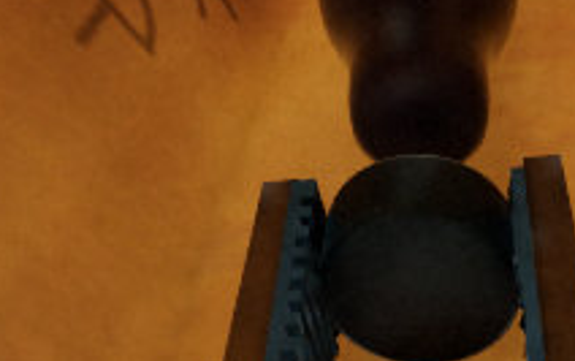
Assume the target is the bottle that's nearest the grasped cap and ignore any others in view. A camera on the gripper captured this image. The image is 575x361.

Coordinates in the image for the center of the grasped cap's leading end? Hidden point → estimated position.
[420, 229]

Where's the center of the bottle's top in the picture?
[419, 132]

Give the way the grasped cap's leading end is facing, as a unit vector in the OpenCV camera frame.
[0.10, -0.44, 0.89]

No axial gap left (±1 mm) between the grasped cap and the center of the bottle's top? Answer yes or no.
No

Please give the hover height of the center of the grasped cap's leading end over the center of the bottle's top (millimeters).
21 mm

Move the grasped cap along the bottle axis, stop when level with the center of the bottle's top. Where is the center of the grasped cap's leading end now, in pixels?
[419, 152]

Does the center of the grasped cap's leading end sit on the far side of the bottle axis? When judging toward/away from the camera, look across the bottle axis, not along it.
Yes

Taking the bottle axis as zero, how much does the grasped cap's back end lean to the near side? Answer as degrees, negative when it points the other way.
0

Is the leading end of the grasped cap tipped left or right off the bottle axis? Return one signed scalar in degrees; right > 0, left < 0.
2

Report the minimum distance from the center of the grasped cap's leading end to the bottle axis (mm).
4 mm
